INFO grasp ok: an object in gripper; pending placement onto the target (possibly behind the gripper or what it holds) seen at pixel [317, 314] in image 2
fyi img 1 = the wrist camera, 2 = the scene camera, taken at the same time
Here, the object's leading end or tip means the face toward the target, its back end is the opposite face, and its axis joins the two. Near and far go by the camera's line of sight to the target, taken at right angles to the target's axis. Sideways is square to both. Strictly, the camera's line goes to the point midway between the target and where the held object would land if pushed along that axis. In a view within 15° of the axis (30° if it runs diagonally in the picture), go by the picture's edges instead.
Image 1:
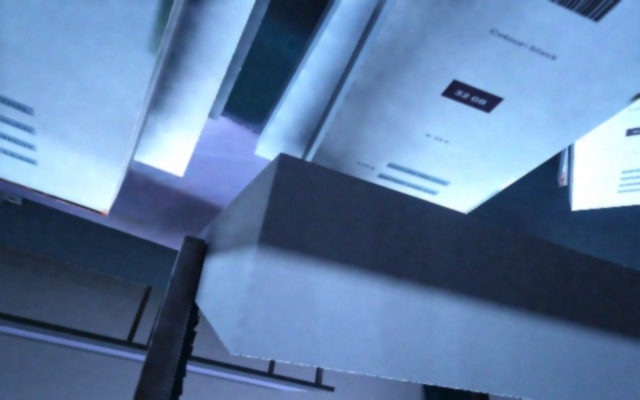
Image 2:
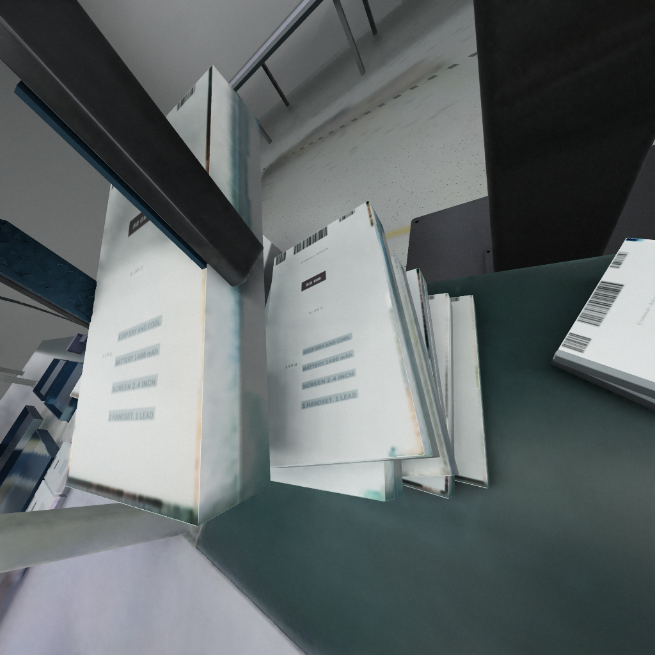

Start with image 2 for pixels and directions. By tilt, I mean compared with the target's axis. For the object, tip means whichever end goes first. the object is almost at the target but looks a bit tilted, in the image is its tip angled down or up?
its tip is angled up.
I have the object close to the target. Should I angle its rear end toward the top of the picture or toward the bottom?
Top
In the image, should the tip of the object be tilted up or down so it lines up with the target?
down
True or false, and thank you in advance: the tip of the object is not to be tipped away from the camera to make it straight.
True
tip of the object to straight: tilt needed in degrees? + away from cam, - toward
-12.3°
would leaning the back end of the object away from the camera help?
yes
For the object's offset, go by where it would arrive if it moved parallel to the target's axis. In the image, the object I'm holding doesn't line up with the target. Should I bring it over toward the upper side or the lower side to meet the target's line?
upper
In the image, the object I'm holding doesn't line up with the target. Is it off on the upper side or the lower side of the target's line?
lower
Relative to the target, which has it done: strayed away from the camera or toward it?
away
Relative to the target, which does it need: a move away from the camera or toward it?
toward
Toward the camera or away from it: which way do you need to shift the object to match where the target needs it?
Toward
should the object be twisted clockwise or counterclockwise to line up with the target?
counterclockwise
